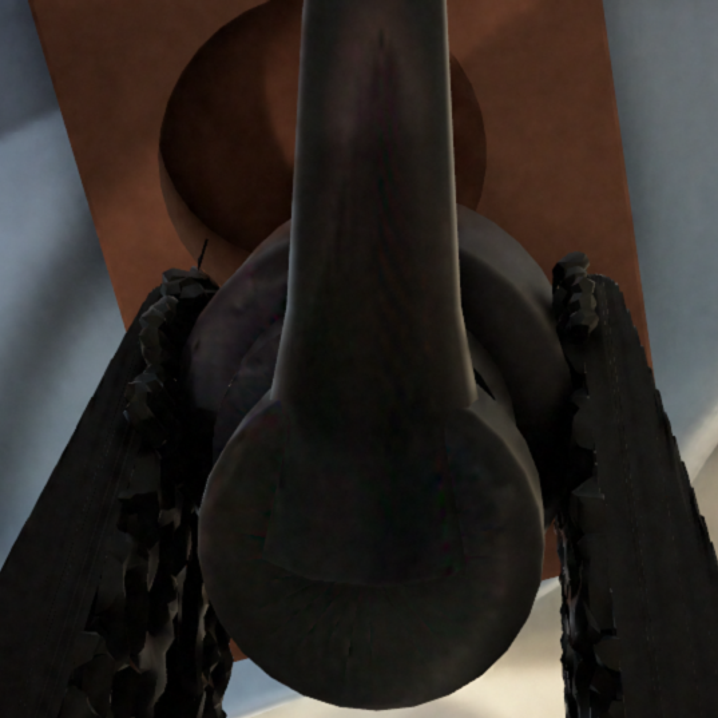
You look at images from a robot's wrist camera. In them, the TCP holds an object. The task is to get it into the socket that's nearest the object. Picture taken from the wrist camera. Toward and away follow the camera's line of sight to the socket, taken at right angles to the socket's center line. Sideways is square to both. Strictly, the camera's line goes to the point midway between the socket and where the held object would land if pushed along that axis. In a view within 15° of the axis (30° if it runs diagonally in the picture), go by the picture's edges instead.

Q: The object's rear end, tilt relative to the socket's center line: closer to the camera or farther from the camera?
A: Closer

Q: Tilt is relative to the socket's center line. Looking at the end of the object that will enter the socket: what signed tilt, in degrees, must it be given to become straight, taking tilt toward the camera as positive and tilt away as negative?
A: 12.7°
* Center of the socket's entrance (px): (325, 162)
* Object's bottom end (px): (391, 373)

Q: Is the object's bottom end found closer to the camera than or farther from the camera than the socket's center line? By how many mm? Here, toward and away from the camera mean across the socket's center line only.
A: 10.5 mm farther

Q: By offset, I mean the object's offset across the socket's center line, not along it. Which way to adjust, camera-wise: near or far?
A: Near.

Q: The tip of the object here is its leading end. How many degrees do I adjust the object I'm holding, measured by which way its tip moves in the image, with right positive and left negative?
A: -9.4°

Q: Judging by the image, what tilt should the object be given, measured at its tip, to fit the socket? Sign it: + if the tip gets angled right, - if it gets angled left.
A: -9.4°
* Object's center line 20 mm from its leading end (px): (369, 441)
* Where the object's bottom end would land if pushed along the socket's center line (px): (343, 264)
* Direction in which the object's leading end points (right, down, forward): [0.07, -0.25, 0.97]
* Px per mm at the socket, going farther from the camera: 9.7
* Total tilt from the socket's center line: 15.8°
